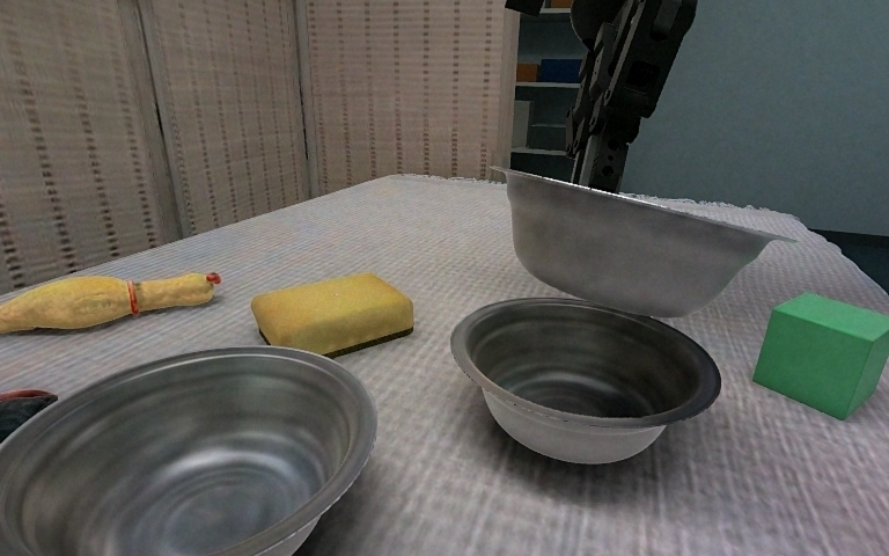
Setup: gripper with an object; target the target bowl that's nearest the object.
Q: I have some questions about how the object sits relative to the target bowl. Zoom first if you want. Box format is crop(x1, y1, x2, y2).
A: crop(380, 60, 840, 520)
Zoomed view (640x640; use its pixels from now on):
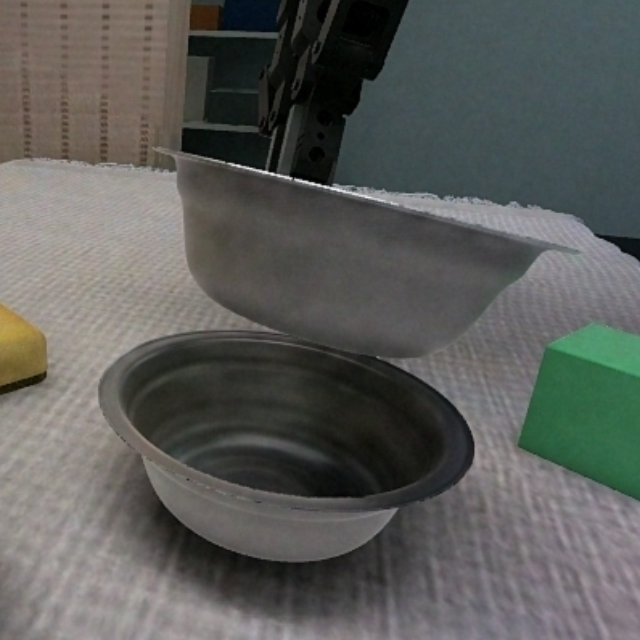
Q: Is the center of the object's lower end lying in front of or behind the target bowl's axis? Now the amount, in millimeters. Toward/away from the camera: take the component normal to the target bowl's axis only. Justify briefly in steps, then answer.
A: Lower end at (306, 323), target bowl at (275, 399)
Gap along the axis ≈ 34.6 mm
Pushed straight in, it lands at (293, 411)
Its miss has a component of 9.0 px toward the viewer
Scale that way ≈ 1.25 px/mm
Offset = 9.0 / 1.25 = 7.2 mm
Answer: In front, 7.2 mm
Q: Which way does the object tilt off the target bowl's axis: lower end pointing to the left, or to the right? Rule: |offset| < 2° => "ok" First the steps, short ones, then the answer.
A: Lower end at (306, 323)
30 mm back along its center line: (333, 239)
If it were straight, that would be at (319, 239)
The difference has a component of 14.4 px to the right
At about 3.16 px/mm, that's 14.4 / 3.16 = 4.6 mm
Its top leans asin(4.6 / 30) = 9° that way, so its lower end points to the left
Answer: Left
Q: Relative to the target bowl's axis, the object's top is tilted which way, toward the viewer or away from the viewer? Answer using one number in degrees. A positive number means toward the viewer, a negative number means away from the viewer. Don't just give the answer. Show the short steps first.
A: If it were straight, the object would be seen about 69° from end-on
It's seen about 80° from end-on
Its top leans 80 - 69 = 11° away from the viewer, so its lower end points toward the viewer
Answer: -11
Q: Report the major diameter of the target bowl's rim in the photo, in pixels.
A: 336 px
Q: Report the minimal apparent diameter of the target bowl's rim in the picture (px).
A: 150 px
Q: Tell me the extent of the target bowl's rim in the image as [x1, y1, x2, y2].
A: [118, 336, 449, 497]
